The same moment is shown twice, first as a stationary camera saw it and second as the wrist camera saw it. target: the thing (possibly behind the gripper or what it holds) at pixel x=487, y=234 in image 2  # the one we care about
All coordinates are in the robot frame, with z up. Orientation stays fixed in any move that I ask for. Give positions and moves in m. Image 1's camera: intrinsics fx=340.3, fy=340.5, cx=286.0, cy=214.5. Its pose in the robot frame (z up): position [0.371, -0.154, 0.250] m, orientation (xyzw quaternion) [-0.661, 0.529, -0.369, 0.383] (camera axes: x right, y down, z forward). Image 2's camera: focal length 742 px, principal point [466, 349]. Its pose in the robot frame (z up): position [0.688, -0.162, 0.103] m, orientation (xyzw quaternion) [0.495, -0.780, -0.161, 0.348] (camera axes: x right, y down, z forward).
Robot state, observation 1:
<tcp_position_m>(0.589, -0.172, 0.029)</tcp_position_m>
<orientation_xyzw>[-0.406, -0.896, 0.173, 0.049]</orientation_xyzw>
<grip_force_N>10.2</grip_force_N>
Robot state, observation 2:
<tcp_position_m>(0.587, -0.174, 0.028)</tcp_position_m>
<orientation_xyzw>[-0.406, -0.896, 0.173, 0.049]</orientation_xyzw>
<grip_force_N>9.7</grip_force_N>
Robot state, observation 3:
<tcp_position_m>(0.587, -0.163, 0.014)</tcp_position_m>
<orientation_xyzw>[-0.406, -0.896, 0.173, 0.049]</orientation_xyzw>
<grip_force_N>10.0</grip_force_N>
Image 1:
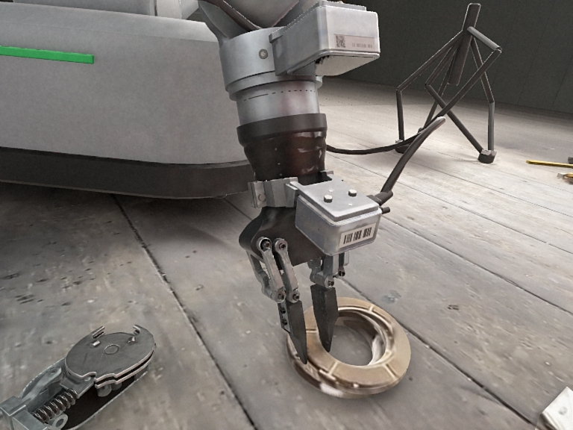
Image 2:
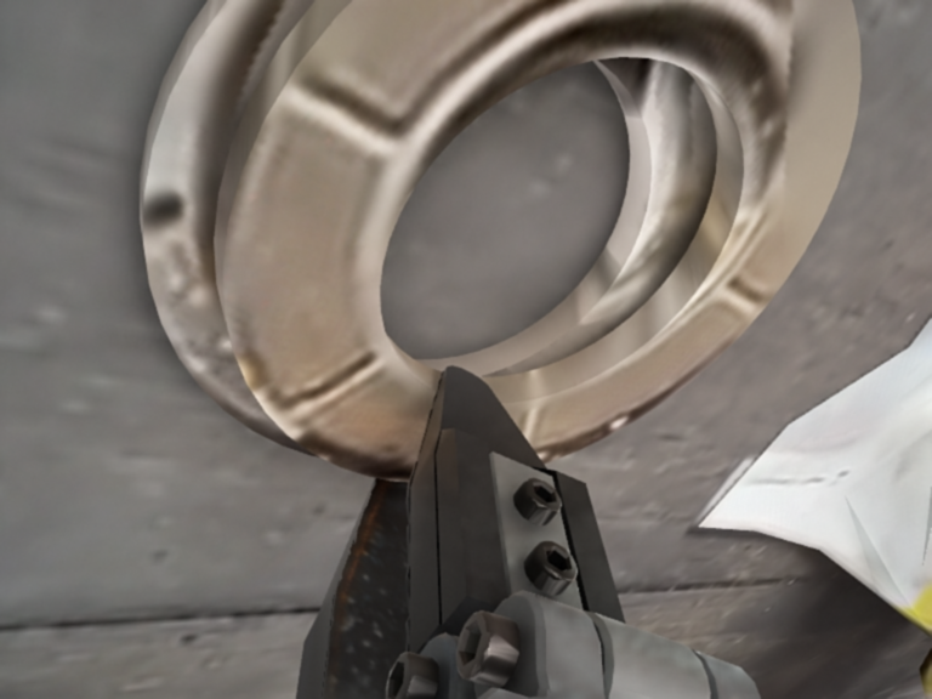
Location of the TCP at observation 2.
(0.587, -0.174, 0.028)
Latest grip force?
10.0 N
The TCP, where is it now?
(0.587, -0.163, 0.014)
